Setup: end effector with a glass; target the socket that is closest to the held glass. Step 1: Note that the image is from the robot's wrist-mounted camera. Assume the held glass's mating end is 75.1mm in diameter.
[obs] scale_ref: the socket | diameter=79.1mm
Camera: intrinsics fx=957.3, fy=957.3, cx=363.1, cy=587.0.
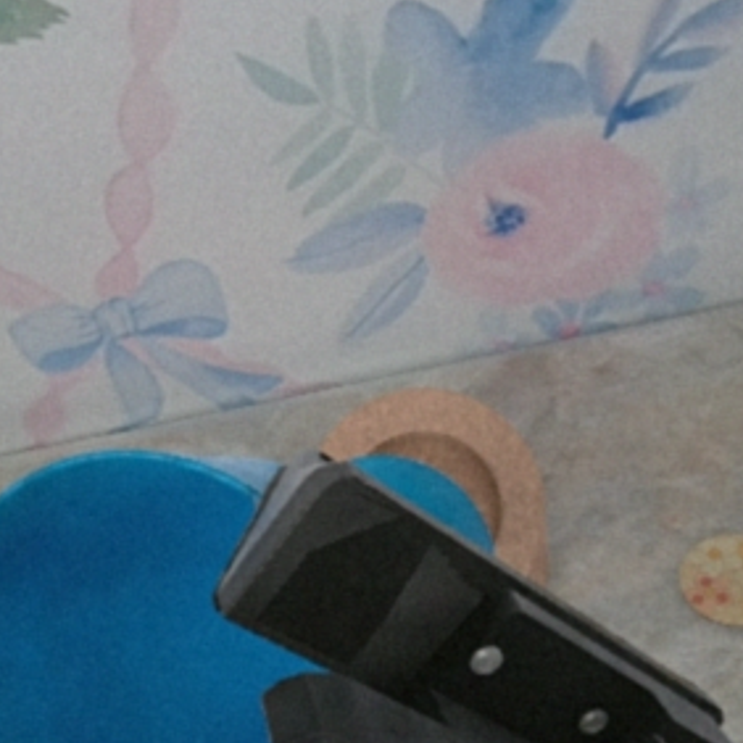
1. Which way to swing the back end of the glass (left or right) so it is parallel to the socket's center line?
Right
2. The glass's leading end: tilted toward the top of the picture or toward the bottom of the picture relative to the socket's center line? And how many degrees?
Up, 3.4 deg
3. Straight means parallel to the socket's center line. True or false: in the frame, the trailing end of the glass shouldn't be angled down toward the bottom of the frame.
True
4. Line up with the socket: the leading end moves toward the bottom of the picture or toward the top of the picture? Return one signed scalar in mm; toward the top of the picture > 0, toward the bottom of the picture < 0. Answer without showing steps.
17.6
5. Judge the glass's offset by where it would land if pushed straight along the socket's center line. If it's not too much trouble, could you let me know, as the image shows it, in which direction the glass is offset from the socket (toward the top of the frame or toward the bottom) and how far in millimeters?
Toward the bottom of the frame, 17.6 mm
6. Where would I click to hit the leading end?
(382, 570)
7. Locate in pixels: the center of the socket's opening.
(421, 512)
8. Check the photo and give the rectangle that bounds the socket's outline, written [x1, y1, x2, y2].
[343, 431, 501, 591]
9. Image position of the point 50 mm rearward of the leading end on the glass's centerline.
(337, 593)
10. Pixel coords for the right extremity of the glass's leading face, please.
(496, 573)
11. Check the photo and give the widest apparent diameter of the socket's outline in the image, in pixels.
161 px
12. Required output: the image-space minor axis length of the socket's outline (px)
158 px
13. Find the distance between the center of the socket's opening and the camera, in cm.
47.5 cm
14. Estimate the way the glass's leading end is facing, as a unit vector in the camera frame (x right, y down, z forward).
[0.27, -0.14, 0.95]
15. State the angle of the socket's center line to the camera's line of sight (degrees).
6.2 deg
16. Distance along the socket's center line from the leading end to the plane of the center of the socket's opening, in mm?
Can't tell exactly when looking along the axis: roughly 124 to 173 mm. A look from the side would settle it.
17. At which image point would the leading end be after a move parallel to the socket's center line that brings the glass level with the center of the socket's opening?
(430, 547)
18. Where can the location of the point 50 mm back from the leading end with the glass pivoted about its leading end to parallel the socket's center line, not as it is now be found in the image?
(355, 583)
